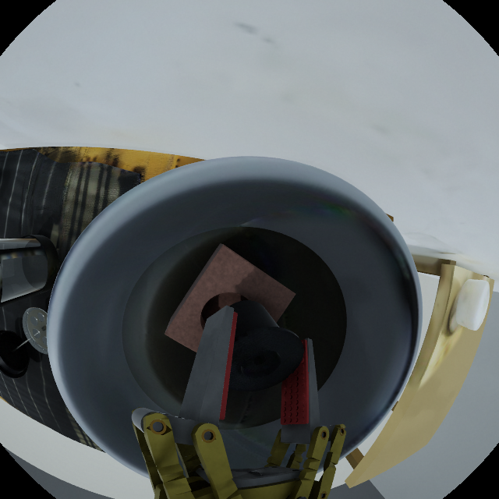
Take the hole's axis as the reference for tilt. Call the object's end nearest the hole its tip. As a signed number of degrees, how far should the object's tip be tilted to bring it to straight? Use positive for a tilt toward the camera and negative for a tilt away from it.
-15.1°

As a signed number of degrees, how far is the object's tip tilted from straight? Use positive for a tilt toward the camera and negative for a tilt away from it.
+15.1°

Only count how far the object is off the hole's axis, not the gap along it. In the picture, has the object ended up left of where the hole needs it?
No

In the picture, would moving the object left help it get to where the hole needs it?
Yes

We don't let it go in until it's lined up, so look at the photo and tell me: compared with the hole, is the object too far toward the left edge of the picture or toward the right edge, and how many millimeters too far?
Toward the right edge, 10.2 mm
